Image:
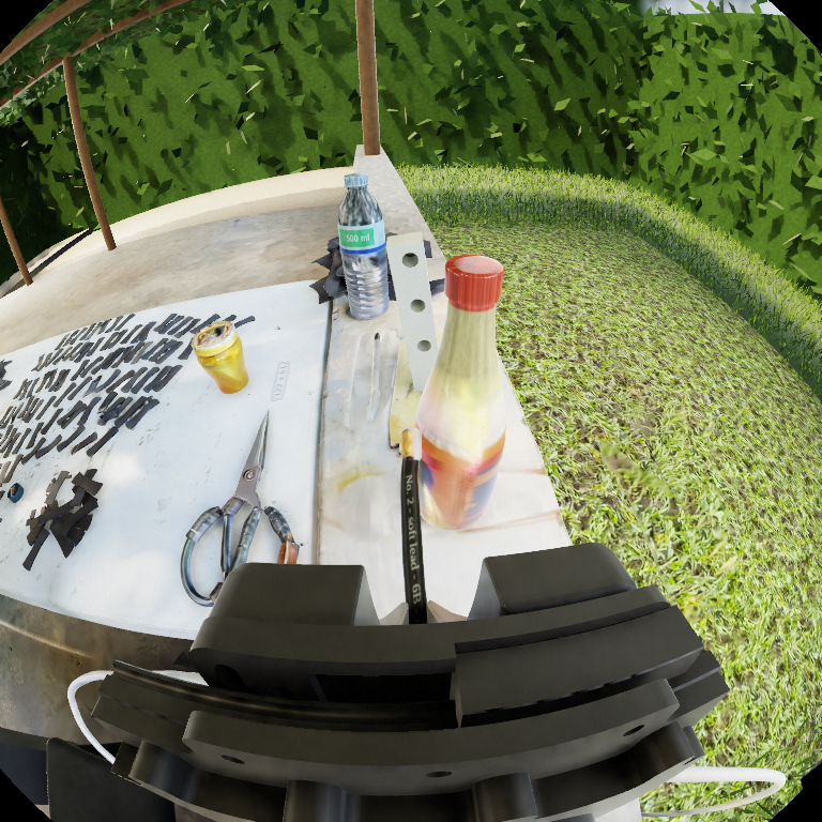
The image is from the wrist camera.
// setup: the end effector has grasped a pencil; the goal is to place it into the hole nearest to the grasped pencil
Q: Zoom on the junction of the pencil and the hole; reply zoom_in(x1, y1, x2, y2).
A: zoom_in(290, 240, 570, 520)
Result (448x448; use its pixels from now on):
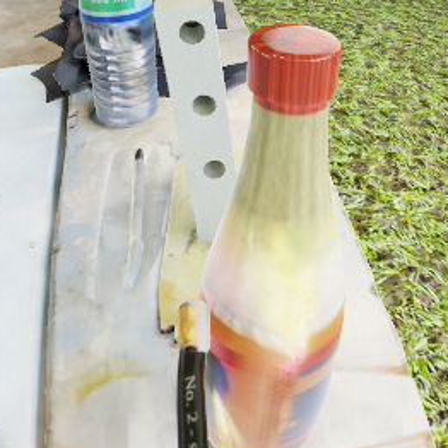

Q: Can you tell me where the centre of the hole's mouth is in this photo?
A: (204, 105)

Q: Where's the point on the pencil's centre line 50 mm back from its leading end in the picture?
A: (198, 420)

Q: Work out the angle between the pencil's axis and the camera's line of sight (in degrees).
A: 45°

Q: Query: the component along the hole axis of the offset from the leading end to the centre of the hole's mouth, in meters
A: 0.1533 m

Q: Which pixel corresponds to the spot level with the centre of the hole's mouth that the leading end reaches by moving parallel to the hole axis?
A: (189, 105)

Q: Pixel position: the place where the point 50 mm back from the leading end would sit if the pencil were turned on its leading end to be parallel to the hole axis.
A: (196, 425)

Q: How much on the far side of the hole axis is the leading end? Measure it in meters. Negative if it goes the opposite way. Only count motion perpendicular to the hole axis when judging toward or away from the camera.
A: -0.0004

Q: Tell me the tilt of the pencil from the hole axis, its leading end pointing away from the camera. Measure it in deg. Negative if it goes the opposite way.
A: 3

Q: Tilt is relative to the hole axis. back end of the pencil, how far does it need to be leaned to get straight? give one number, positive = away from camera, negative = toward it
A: +3°

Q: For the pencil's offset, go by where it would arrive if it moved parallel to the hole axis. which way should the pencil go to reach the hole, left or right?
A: right

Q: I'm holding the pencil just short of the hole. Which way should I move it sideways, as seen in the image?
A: Right.

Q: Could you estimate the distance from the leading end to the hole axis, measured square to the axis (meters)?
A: 0.0082 m

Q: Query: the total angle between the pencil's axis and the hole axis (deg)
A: 4°
